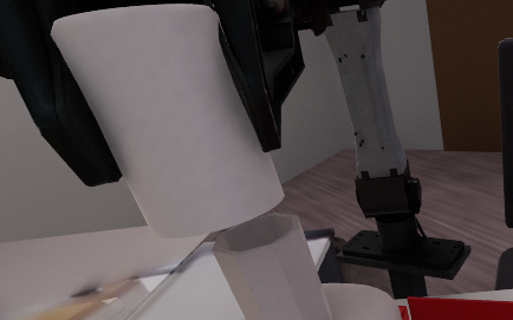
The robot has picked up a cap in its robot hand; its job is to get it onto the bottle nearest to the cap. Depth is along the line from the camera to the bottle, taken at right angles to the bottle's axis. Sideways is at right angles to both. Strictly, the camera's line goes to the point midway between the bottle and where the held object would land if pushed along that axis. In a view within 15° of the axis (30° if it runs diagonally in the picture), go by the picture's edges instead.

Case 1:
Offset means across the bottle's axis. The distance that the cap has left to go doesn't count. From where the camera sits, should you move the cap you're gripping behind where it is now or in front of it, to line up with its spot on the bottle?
Behind
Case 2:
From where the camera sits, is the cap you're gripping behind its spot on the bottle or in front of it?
In front
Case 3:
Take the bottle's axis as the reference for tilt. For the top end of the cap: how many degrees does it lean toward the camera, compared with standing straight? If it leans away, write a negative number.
-4°
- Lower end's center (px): (221, 210)
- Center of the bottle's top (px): (257, 232)
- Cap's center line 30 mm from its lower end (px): (155, 55)
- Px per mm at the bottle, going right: 4.5
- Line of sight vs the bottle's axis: 67°
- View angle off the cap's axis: 75°
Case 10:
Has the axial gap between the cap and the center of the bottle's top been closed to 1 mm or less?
No
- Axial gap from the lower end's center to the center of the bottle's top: 9.7 mm
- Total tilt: 4°
